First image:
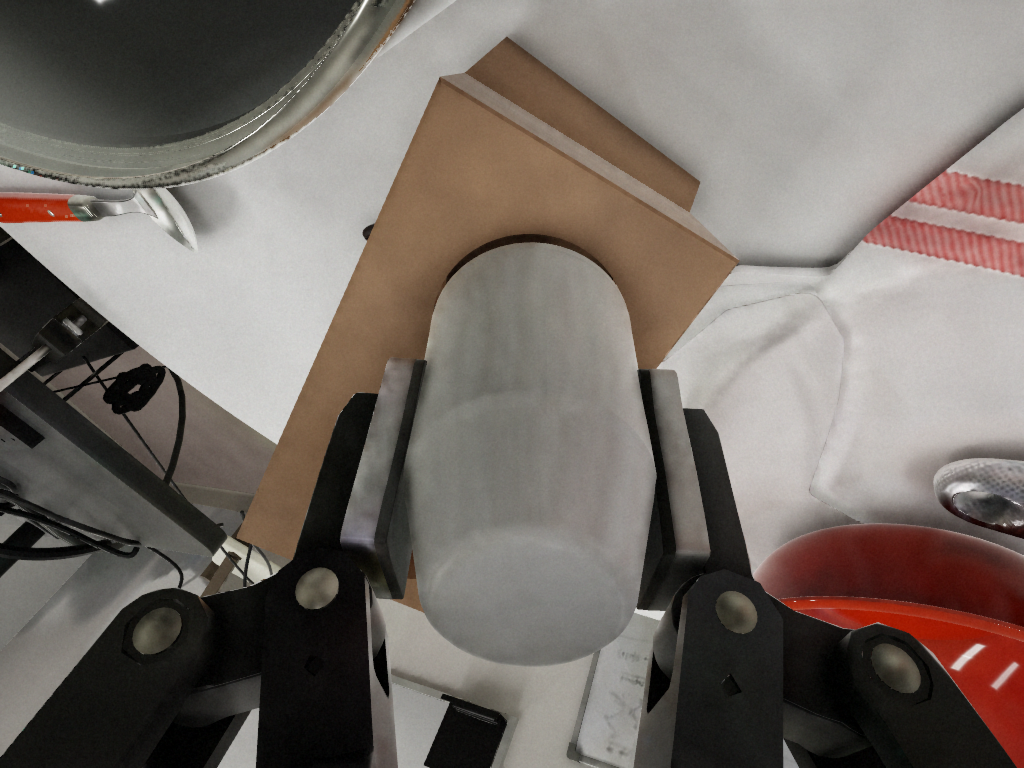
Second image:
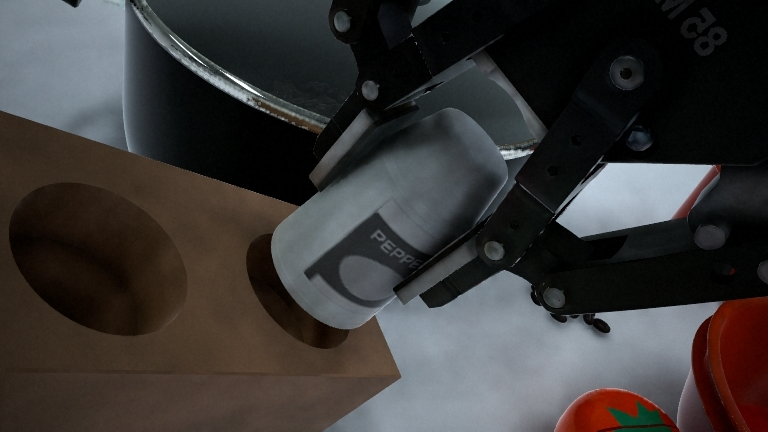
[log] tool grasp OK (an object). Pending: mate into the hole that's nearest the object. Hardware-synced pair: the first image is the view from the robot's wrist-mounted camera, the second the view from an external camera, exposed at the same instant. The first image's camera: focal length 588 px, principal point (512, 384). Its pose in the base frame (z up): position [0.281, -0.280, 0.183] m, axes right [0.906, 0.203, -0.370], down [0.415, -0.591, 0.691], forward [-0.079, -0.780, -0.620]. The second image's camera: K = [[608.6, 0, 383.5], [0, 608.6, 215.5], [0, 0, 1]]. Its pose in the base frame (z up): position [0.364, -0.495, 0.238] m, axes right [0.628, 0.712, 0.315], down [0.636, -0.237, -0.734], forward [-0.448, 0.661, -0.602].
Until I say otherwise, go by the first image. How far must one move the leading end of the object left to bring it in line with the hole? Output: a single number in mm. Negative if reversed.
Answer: 0.4
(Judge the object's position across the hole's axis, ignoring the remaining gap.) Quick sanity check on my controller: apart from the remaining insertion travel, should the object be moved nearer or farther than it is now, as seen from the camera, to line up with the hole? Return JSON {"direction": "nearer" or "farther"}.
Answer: {"direction": "farther"}
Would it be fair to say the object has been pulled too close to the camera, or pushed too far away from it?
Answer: pulled
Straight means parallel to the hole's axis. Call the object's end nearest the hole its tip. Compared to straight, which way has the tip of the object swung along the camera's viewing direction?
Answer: Toward the camera
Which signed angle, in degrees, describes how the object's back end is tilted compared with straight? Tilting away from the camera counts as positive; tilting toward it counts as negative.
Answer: +4.9°
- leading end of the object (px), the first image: (530, 336)
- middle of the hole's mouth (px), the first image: (528, 330)
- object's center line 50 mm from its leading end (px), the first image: (528, 494)
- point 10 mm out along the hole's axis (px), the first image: (528, 348)
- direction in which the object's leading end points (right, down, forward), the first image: [0.03, -0.55, 0.83]
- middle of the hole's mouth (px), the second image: (301, 288)
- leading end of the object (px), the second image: (324, 271)
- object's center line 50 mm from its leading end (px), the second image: (428, 184)
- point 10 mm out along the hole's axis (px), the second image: (320, 272)
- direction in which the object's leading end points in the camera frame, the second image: [-0.68, 0.57, 0.46]
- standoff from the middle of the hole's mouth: 9.6 mm
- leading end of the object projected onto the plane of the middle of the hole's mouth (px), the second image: (305, 287)
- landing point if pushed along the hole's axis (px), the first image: (530, 320)
